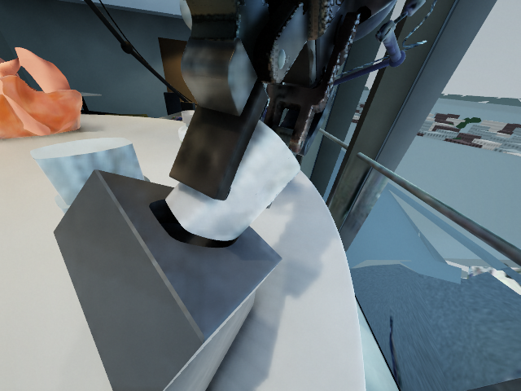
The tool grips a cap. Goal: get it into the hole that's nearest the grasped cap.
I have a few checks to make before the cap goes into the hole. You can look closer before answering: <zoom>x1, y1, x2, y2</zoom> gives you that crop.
<zoom>110, 100, 310, 300</zoom>
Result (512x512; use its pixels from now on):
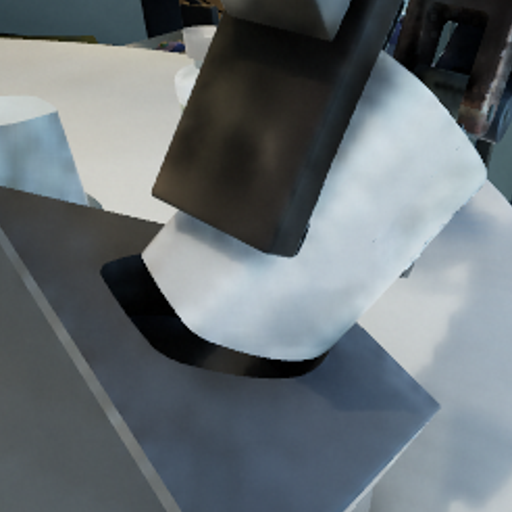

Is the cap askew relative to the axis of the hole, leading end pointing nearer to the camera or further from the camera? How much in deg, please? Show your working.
If it were straight, the cap would be seen about 68° from end-on
It's seen about 66° from end-on
Its back end leans 68 - 66 = 2° nearer to the camera, so its leading end points further from the camera
Answer: 2° further

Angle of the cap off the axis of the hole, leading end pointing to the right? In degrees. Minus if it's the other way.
-4
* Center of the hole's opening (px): [242, 310]
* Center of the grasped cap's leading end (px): [259, 298]
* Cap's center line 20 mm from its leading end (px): [329, 221]
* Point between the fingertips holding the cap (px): [310, 257]
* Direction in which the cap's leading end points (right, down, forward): [-0.68, 0.73, 0.13]
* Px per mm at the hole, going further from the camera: 2.3
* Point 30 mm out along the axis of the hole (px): [341, 181]
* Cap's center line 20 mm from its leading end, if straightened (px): [323, 215]
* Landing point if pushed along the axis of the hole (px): [250, 311]
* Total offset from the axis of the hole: 2.1 mm
